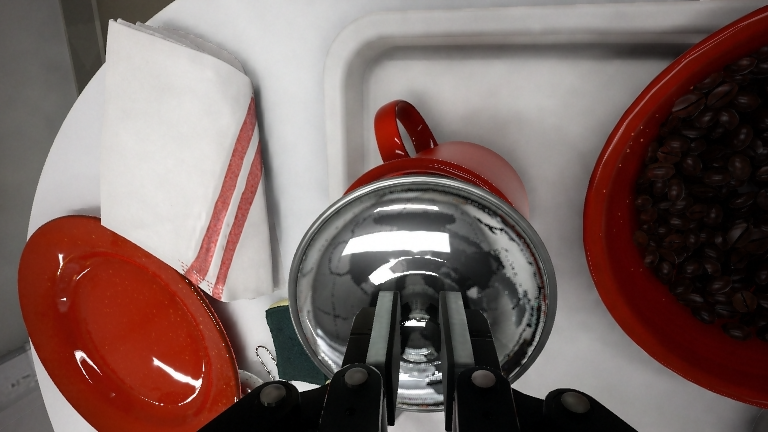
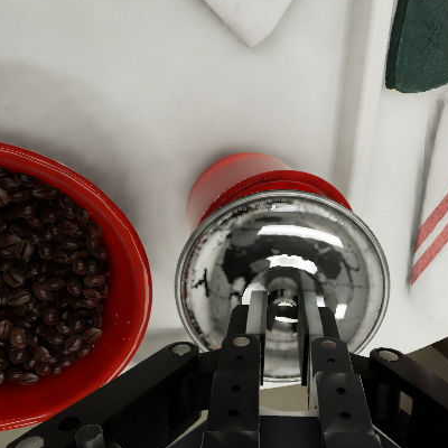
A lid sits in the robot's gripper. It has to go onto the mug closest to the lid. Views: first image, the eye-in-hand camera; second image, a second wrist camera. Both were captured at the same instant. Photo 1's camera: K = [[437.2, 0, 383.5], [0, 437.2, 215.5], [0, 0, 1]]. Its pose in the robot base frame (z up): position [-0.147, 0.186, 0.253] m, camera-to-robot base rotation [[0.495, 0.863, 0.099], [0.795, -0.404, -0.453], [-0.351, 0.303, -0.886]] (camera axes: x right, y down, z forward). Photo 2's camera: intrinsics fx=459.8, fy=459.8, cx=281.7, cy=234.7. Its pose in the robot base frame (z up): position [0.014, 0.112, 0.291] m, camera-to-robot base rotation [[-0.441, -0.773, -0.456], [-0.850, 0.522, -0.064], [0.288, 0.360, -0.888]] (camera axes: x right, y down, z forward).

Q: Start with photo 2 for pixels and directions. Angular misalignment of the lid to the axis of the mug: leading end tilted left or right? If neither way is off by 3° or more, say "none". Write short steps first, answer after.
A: Leading end at [282, 292]
20 mm back along its center line: [283, 315]
If it were straight, that would be at [297, 315]
The difference has a component of 13.2 px left
At about 2.38 px/mm, that's 13.2 / 2.38 = 5.5 mm
Its rear end leans asin(5.5 / 20) = 16° that way, so its leading end points right
=> right
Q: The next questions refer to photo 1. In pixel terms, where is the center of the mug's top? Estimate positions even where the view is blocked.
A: [420, 261]
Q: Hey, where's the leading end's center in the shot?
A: [418, 302]
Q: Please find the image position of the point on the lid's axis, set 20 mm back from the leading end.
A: [418, 334]
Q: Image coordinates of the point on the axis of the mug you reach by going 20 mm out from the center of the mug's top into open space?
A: [406, 281]
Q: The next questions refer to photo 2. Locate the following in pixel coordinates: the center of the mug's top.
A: [280, 260]
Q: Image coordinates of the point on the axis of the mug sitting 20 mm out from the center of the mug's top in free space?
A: [292, 277]
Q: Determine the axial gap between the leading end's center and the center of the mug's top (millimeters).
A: 34.0 mm
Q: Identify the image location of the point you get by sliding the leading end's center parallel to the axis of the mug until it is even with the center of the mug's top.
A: [263, 260]
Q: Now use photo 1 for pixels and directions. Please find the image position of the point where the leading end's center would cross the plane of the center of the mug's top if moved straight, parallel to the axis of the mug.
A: [441, 264]
